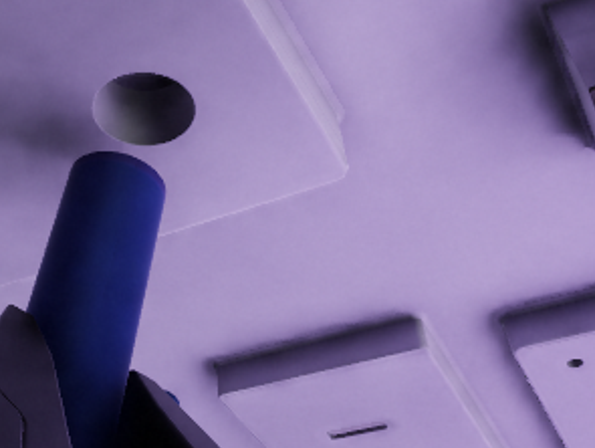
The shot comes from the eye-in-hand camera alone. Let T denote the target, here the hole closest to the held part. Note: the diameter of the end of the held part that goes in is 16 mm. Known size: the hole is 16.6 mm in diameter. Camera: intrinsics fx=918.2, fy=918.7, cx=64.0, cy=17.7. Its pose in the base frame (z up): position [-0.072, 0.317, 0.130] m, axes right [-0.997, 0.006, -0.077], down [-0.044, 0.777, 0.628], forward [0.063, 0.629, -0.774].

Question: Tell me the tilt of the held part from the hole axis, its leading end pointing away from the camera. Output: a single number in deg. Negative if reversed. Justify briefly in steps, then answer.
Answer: If it were straight, the held part would be seen about 49° from end-on
It's seen about 52° from end-on
Its tail end leans 52 - 49 = 3° farther from the camera, so its leading end points closer to the camera
Final answer: -3
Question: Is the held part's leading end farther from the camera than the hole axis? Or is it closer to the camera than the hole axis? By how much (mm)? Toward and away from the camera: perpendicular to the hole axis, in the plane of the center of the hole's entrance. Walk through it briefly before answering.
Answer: Leading end at (118, 182), hole at (143, 110)
Gap along the axis ≈ 10.2 mm
Pushed straight in, it lands at (120, 136)
Its miss has a component of 26.5 px farther from the camera
Scale that way ≈ 4.19 px/mm
Offset = 26.5 / 4.19 = 6.3 mm
Final answer: 6.3 mm farther
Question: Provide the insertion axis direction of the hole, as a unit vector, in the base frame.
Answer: [0.00, 0.00, -1.00]
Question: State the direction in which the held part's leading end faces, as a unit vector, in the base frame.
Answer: [-0.17, -0.04, -0.98]
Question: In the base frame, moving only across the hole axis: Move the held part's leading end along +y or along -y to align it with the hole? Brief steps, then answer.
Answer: Move right ≈ 3.8 mm, along [-1.00, -0.02, 0.00]
Move farther from the camera ≈ -6.3 mm, along [-0.02, 1.00, 0.00]
y: 3.8 × -0.02 + -6.3 × 1.0 = -6.4 mm
Final answer: -y
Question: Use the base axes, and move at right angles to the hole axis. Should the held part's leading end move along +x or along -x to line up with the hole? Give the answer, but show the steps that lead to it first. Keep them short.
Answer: Move right ≈ 3.8 mm, along [-1.00, -0.02, 0.00]
Move farther from the camera ≈ -6.3 mm, along [-0.02, 1.00, 0.00]
x: 3.8 × -1.0 + -6.3 × -0.02 = -3.7 mm
Final answer: -x
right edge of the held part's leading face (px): (167, 191)
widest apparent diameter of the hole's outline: 101 px
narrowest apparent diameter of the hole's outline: 72 px
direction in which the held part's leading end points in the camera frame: [0.25, -0.64, 0.73]
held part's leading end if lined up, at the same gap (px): (142, 156)
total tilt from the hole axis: 10°
